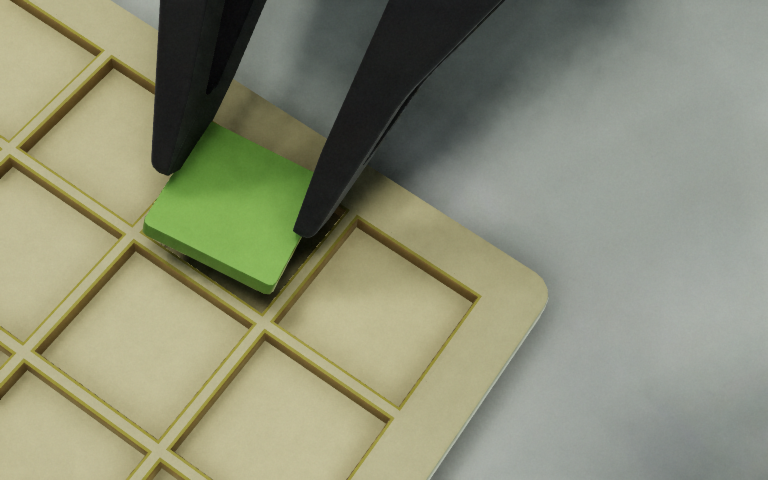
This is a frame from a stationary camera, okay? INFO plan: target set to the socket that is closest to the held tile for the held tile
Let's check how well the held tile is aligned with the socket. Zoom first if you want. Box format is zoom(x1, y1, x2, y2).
zoom(80, 60, 410, 390)
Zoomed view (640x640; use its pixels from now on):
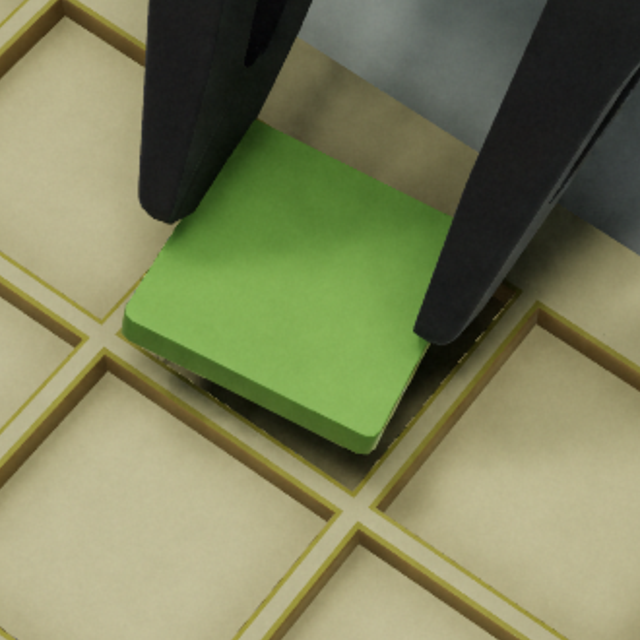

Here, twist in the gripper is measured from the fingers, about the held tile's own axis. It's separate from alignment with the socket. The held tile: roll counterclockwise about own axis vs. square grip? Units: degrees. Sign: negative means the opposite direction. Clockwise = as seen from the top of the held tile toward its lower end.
+1

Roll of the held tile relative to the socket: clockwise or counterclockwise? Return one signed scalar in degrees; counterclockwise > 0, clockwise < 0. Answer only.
+12

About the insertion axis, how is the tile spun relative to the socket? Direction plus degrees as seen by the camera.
CCW 12°

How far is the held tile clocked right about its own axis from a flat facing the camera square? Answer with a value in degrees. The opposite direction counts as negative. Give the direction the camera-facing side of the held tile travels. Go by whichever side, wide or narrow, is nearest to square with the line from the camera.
-11

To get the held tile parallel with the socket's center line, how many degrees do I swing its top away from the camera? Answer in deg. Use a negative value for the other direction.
-1

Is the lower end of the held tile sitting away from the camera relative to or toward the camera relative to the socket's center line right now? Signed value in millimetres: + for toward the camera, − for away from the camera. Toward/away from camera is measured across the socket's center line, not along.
+1.2

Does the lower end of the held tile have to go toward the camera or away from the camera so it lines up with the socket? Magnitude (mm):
Away, 1.2 mm
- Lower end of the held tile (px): (302, 293)
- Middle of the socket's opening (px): (322, 312)
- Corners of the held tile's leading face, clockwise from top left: (241, 135), (478, 253), (368, 461), (115, 335)
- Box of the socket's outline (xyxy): [123, 147, 515, 490]
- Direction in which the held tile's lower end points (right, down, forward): [-0.26, 0.47, 0.84]
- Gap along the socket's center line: 6.1 mm
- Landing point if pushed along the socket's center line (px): (303, 324)
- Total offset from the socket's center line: 2.1 mm
